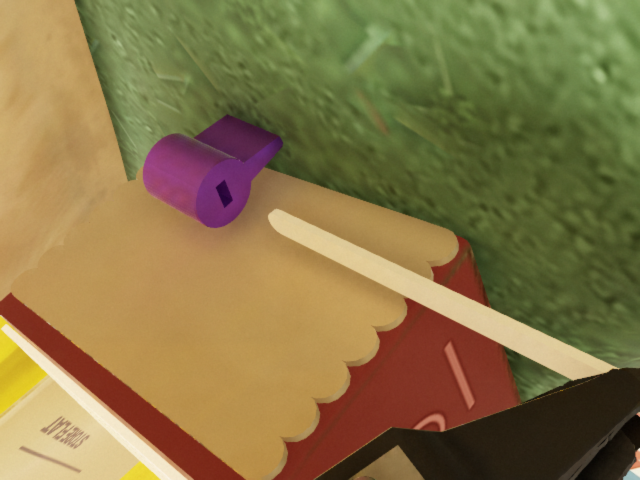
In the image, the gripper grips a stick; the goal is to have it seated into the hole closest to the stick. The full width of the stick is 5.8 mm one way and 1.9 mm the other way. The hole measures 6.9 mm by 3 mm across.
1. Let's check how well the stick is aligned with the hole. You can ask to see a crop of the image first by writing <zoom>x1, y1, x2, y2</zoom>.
<zoom>170, 120, 380, 330</zoom>
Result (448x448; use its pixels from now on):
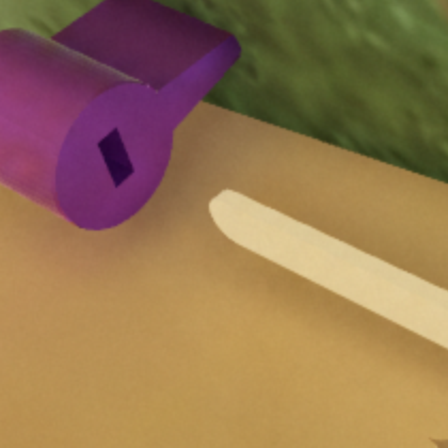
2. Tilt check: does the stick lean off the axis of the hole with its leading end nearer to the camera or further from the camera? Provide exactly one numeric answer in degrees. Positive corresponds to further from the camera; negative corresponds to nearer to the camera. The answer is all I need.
7
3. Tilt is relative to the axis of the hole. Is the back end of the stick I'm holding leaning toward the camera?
Yes.
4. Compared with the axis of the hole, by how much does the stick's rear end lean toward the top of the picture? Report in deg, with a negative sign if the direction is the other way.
1
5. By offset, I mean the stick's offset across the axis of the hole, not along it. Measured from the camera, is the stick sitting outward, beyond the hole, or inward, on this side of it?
Outward
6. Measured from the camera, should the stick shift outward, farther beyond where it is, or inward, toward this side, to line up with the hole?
Inward
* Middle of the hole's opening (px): (116, 157)
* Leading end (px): (216, 208)
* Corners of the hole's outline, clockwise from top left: (97, 143), (116, 126), (134, 171), (116, 188)
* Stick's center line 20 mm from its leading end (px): (347, 271)
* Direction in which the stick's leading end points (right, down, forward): [-0.69, -0.33, 0.64]
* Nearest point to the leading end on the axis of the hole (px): (198, 199)
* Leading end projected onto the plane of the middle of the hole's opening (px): (135, 167)
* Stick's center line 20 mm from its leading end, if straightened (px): (357, 280)
